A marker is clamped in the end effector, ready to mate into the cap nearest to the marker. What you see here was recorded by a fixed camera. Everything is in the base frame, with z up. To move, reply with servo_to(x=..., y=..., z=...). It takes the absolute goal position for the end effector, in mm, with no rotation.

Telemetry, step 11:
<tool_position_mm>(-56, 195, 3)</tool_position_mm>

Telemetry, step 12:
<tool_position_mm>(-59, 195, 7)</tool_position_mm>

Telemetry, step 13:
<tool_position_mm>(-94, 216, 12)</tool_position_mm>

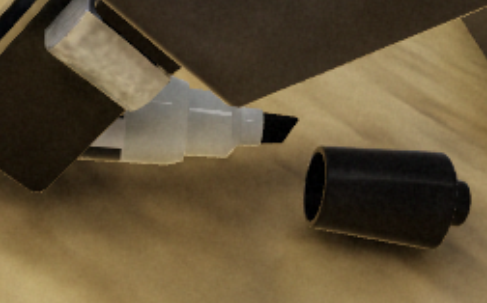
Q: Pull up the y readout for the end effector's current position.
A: 216

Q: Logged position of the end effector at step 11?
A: (-56, 195, 3)

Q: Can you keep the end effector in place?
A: servo_to(x=-94, y=216, z=12)
